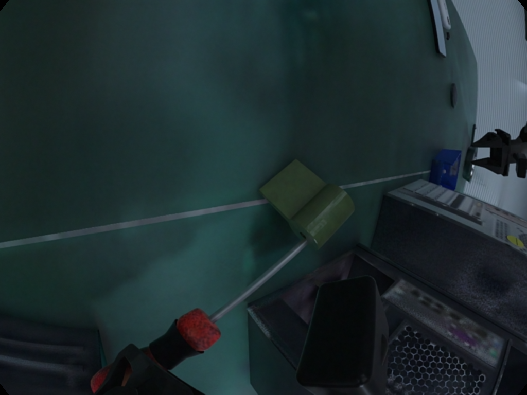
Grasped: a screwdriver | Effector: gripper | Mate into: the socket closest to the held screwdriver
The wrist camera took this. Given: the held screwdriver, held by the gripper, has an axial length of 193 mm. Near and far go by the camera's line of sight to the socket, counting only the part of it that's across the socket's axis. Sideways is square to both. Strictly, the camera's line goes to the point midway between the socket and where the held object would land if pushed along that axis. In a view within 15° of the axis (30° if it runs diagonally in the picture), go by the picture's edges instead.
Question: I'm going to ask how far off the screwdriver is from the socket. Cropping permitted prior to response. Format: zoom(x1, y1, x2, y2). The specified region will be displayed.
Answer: zoom(260, 200, 360, 300)
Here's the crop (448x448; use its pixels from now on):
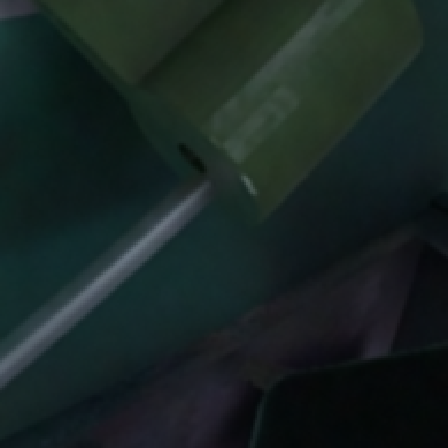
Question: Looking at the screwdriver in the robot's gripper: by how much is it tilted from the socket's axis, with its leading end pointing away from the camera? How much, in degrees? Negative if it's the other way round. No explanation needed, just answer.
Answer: 11
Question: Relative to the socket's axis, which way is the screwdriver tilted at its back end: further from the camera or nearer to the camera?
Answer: nearer
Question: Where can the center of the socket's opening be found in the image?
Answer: (192, 158)
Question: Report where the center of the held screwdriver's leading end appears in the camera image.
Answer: (205, 183)
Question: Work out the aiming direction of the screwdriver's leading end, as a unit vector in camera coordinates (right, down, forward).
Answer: [0.74, -0.54, 0.40]
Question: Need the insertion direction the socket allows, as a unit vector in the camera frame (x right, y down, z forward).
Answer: [0.74, -0.63, 0.23]
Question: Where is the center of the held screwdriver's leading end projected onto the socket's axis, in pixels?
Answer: (187, 162)
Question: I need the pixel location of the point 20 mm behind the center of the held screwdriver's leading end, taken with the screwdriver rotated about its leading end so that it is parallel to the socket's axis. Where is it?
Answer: (118, 267)
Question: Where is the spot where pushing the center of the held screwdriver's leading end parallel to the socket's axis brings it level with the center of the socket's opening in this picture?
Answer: (209, 179)
